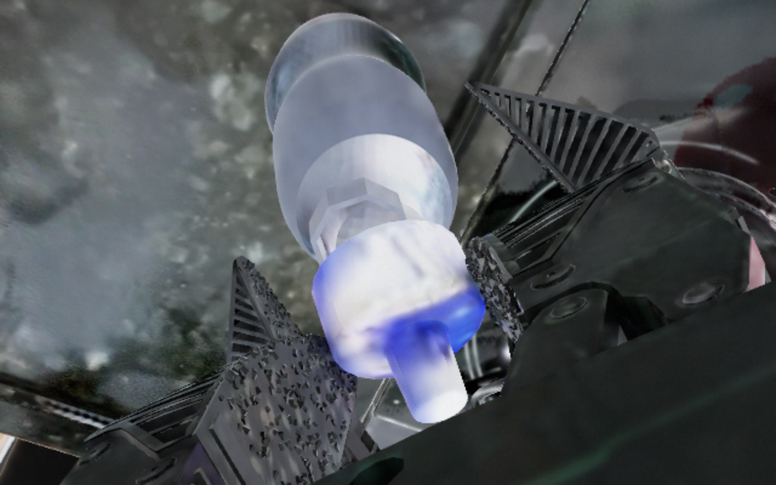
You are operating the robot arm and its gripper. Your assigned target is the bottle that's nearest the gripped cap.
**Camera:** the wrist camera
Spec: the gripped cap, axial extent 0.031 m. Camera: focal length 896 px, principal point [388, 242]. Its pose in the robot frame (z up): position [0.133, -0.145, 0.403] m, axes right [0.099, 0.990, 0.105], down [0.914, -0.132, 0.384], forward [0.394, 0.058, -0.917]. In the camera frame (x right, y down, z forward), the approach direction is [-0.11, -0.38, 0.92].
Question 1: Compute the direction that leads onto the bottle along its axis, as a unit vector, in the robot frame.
[0.00, 0.00, -1.00]
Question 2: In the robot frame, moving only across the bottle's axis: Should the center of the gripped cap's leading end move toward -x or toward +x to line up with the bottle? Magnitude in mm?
+x, 9.7 mm
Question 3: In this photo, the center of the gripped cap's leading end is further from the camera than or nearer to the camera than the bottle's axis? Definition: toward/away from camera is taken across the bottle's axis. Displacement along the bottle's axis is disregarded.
nearer
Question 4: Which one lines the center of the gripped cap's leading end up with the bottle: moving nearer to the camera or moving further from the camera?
further
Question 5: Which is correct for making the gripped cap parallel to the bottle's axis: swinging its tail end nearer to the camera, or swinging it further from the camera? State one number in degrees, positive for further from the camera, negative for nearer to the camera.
-29
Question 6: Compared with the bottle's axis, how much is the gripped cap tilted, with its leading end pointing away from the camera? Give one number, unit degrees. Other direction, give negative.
-29
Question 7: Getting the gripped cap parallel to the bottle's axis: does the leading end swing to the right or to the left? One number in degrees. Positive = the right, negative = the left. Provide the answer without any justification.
7
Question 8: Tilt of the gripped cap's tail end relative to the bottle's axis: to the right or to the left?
right
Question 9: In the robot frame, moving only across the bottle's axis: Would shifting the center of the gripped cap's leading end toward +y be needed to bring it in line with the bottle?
no
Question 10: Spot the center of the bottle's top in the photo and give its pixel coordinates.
[363, 243]
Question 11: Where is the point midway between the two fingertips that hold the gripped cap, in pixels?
[403, 304]
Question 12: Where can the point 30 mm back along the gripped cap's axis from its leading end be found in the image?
[439, 404]
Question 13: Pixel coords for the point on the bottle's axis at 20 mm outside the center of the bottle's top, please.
[370, 279]
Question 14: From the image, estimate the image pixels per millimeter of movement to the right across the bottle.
4.3
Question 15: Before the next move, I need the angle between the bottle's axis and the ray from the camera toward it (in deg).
23°
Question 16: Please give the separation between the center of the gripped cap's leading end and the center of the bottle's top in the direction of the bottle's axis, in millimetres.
38.0 mm
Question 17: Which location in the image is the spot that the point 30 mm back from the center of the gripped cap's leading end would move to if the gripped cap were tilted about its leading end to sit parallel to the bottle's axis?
[405, 349]
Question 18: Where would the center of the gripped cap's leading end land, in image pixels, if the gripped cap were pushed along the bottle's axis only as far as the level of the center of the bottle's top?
[369, 203]
